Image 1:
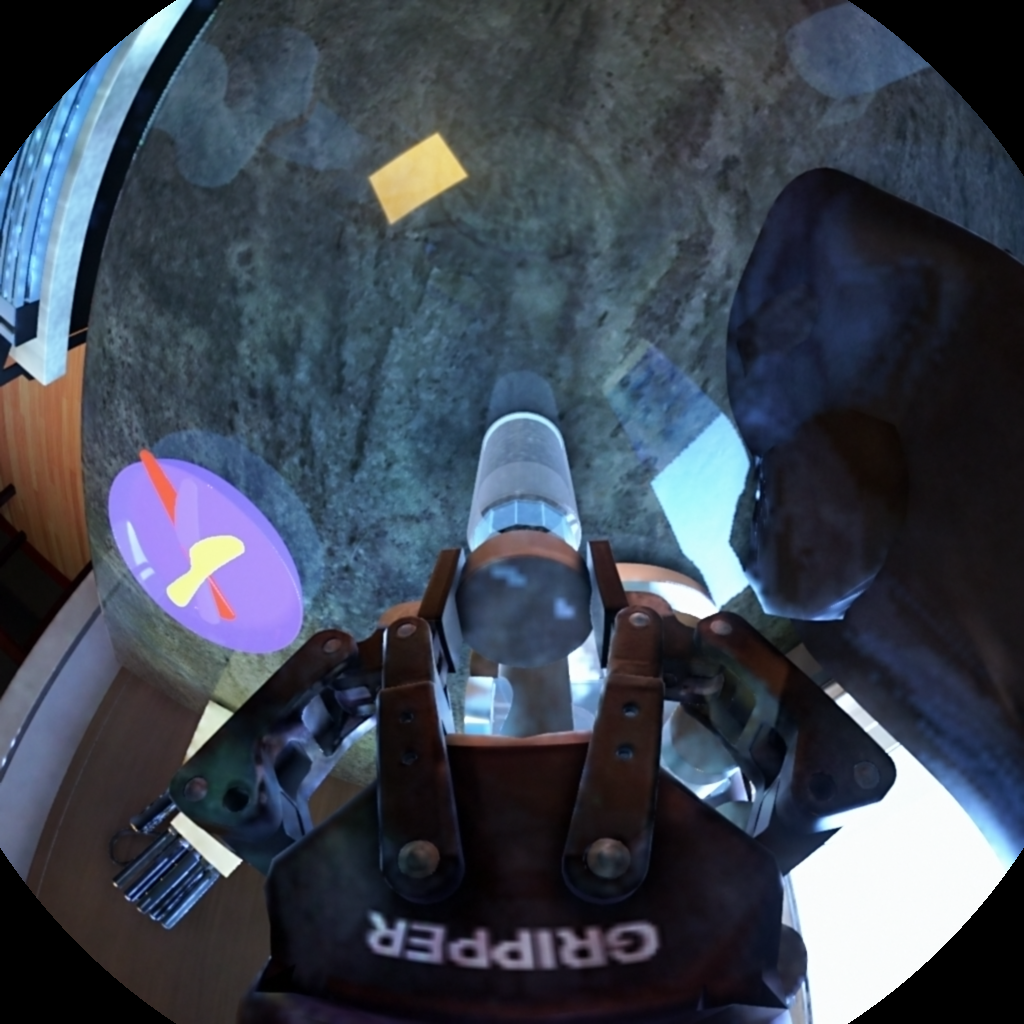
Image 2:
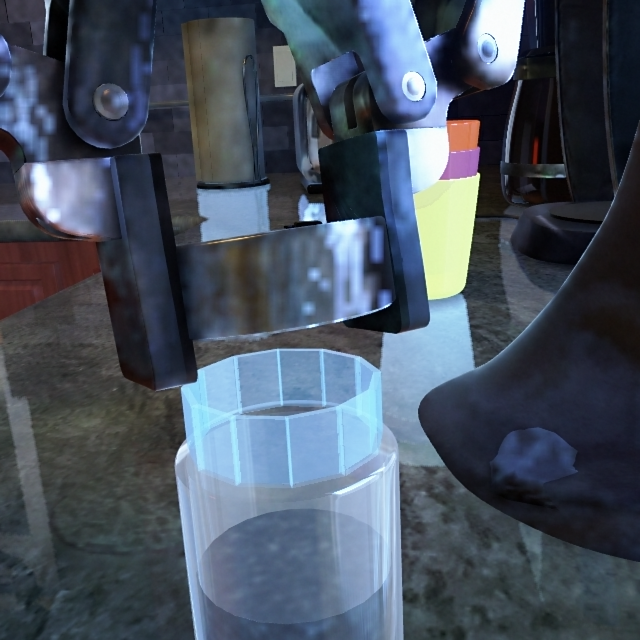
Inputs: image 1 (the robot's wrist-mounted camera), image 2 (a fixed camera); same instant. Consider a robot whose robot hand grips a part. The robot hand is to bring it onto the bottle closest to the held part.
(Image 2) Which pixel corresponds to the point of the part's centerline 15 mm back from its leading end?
x=265, y=235

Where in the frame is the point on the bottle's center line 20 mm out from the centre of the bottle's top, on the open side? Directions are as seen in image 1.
x=524, y=606

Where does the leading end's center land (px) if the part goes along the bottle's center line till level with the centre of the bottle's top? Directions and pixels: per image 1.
x=524, y=563

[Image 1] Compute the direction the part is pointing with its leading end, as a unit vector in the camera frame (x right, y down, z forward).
[0.04, -0.41, 0.91]

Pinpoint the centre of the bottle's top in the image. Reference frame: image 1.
x=524, y=563

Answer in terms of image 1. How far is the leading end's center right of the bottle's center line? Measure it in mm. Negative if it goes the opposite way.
0.2

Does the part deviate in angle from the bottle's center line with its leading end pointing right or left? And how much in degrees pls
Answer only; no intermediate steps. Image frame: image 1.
Right, 1°

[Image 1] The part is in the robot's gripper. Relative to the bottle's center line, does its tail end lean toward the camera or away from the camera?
Toward

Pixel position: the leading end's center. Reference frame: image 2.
x=278, y=317

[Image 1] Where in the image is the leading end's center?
x=525, y=588

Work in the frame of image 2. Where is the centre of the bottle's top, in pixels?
x=281, y=379

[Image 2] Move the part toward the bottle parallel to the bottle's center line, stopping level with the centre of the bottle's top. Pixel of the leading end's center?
x=283, y=379
